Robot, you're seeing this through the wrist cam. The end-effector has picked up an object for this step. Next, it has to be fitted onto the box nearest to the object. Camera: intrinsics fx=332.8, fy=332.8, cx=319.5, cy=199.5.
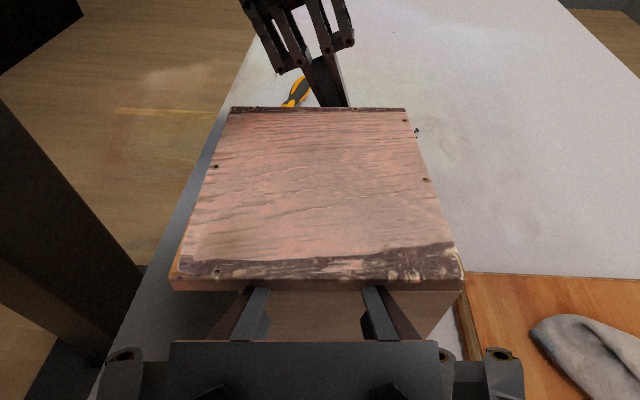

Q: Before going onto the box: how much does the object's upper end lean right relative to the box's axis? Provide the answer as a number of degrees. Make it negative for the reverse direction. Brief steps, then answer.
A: Lower end at x=317, y=183
10 mm back along its center line: x=318, y=172
If it were straight, that would be at x=318, y=172
The difference has a component of 0.1 px left
At about 1.48 px/mm, that's 0.1 / 1.48 = 0.1 mm
Its upper end leans asin(0.1 / 10) = 1° that way, so its lower end points right
Final answer: -1

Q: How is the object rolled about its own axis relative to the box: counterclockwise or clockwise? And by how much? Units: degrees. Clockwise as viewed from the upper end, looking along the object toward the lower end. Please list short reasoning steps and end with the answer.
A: Across its lower end, its midline runs from x=211, y=182 to x=424, y=183
Matched to the box, that would run from x=211, y=182 to x=424, y=183
So it's rolled about 0°
Final answer: 0°

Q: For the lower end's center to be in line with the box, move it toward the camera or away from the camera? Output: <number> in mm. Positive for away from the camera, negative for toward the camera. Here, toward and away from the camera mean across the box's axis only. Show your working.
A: Lower end at x=317, y=183, box at x=344, y=195
Gap along the axis ≈ 37.6 mm
Pushed straight on, it lands at x=317, y=216
Its miss has a component of 22.1 px toward the camera
Scale that way ≈ 0.96 px/mm
Offset = 22.1 / 0.96 = 23.0 mm
Final answer: 23.0

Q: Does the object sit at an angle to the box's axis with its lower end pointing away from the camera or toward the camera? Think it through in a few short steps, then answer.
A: Lower end at x=317, y=183
10 mm back along its center line: x=318, y=172
If it were straight, that would be at x=318, y=172
The difference has a component of 0.9 px away from the camera
At about 1.05 px/mm, that's 0.9 / 1.05 = 0.9 mm
Its upper end leans asin(0.9 / 10) = 5° that way, so its lower end points toward the camera
Final answer: toward

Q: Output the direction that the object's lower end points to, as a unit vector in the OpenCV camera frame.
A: [-0.01, 0.71, 0.70]

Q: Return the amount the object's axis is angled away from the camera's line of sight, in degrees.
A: 48°

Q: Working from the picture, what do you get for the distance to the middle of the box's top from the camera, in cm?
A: 27.5 cm

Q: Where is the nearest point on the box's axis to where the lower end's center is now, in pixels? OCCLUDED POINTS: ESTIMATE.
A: x=347, y=162
